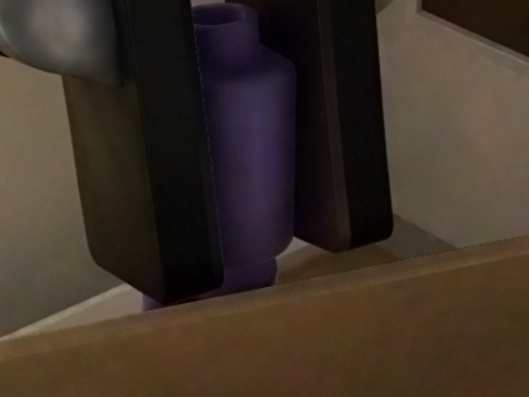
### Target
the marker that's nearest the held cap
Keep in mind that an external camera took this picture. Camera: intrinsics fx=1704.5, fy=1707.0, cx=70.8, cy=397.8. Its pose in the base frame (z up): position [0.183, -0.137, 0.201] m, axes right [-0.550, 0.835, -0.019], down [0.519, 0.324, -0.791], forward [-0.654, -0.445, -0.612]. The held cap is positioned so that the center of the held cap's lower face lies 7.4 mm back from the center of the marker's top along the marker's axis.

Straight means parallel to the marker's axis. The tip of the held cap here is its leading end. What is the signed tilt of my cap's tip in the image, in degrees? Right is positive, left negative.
4.6°

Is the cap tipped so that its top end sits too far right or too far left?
left

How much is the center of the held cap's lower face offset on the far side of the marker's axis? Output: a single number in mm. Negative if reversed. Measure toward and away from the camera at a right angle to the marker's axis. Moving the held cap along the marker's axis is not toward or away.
-6.8

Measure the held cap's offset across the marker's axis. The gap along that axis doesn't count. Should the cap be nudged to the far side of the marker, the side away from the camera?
Yes

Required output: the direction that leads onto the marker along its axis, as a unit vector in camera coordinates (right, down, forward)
[0.02, 0.79, 0.61]

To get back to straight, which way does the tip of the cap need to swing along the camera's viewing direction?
Away from the camera

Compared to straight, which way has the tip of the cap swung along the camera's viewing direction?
Toward the camera

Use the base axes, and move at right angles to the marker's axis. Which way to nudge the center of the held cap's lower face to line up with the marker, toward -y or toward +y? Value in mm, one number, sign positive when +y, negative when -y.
-4.3

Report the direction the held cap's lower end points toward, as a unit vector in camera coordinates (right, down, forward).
[0.09, 0.86, 0.50]

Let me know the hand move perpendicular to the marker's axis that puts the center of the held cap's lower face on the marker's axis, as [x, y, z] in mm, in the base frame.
[-5.4, -4.3, 0.0]

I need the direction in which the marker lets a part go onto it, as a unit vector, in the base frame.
[0.00, 0.00, -1.00]

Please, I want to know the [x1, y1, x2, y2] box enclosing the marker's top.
[145, 227, 278, 300]

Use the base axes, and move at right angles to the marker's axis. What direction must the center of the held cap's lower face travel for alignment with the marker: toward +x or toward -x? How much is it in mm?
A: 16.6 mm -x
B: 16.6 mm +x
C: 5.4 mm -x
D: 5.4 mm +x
C

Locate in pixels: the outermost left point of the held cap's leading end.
(152, 244)

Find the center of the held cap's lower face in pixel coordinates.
(223, 241)

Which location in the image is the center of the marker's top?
(211, 262)

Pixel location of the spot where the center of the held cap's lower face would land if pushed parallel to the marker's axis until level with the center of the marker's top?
(220, 296)

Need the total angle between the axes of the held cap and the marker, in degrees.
8.3 degrees

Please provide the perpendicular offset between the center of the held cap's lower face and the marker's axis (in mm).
7.0 mm
